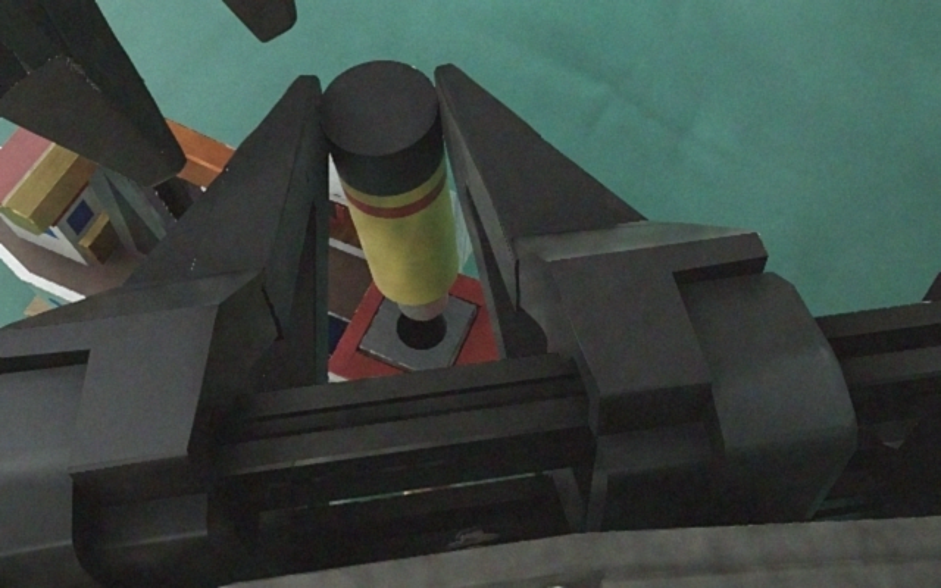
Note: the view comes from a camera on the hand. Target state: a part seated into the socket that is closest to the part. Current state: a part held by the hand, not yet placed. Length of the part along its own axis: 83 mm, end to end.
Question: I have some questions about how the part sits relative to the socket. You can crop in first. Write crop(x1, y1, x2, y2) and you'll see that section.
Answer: crop(340, 180, 560, 400)
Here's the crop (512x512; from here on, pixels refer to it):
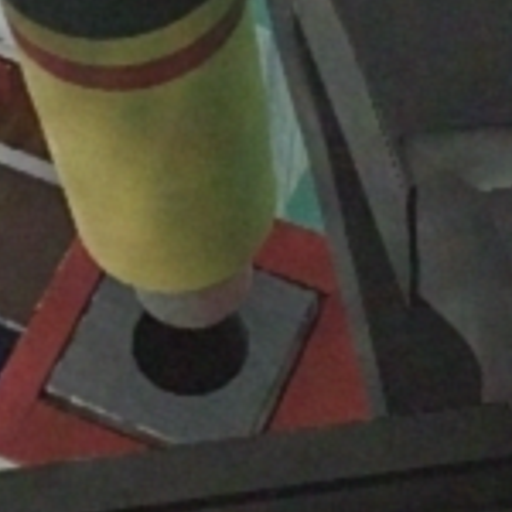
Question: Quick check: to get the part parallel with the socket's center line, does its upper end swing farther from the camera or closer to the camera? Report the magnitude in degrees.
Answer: Farther, 1°
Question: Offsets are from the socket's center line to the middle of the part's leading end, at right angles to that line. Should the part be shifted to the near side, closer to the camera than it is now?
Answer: Yes
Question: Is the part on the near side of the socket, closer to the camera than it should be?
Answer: No
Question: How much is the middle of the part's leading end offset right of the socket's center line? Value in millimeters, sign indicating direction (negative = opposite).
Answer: 0.9
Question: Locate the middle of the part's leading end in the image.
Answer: (195, 284)
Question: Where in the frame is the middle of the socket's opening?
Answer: (190, 342)
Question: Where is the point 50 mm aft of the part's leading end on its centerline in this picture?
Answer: (142, 57)
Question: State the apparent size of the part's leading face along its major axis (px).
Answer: 107 px
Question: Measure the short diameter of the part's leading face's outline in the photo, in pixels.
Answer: 96 px
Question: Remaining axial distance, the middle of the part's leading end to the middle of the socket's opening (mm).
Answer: 13.6 mm
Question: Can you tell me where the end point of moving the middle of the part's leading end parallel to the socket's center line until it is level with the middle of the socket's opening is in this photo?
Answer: (197, 332)
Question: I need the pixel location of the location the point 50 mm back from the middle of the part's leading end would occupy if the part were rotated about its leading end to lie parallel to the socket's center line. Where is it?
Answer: (185, 47)
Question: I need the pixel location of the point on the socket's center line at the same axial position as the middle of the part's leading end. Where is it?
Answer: (188, 294)
